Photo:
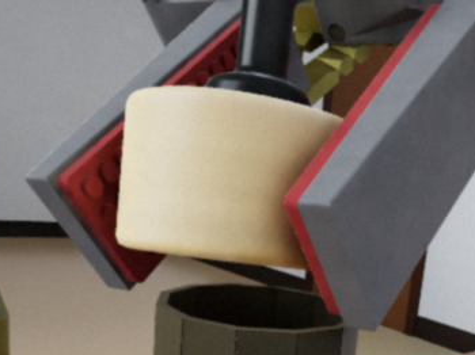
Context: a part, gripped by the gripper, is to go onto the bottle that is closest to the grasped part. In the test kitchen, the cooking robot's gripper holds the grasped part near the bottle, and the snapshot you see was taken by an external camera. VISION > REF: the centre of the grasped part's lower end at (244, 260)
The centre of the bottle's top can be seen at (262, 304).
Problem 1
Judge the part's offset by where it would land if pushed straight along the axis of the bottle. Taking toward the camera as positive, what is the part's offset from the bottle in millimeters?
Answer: -2.0 mm
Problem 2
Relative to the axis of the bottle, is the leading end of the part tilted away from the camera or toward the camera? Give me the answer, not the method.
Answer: Toward
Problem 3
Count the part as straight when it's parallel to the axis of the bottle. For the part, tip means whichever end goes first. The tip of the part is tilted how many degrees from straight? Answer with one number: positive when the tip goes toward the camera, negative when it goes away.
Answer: +8.6°
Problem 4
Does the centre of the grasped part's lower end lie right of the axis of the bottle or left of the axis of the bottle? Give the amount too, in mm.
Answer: Left, 3.3 mm
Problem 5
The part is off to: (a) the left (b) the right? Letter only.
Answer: a
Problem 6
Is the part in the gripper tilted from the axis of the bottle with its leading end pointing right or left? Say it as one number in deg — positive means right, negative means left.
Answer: -1.0
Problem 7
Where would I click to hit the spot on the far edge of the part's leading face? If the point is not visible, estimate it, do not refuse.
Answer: (245, 259)
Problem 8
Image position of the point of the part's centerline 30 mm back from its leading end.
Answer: (262, 69)
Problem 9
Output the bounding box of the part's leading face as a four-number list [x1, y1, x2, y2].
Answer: [115, 246, 360, 274]
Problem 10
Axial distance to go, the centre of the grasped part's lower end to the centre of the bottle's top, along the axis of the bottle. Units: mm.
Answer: 6.5 mm
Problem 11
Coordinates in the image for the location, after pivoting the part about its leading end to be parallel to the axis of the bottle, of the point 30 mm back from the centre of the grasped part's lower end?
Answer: (259, 63)
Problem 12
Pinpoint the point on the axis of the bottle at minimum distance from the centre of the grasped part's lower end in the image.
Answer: (265, 265)
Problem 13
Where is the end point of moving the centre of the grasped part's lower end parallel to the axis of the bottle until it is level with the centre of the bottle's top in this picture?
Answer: (241, 300)
